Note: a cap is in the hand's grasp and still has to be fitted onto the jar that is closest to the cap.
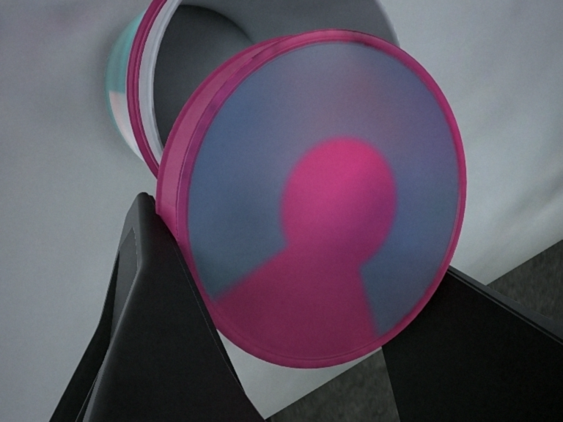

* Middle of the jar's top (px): (292, 99)
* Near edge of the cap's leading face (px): (158, 166)
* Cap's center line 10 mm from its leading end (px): (336, 205)
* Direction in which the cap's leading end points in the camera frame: [-0.45, -0.16, 0.88]
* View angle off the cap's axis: 32 deg
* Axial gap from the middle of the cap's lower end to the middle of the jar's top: 10.4 mm
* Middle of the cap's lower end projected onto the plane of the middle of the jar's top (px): (293, 190)
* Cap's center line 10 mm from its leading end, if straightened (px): (335, 209)
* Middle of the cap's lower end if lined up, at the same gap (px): (313, 101)

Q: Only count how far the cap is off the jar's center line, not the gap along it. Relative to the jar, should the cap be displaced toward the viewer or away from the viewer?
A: Toward the viewer

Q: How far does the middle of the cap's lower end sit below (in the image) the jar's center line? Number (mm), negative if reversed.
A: +21.4

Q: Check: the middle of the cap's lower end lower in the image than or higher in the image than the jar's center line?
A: Lower

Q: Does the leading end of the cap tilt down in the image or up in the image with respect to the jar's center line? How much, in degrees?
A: 5 deg down

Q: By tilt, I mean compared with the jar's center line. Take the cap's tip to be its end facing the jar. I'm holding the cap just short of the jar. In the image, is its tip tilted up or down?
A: Down
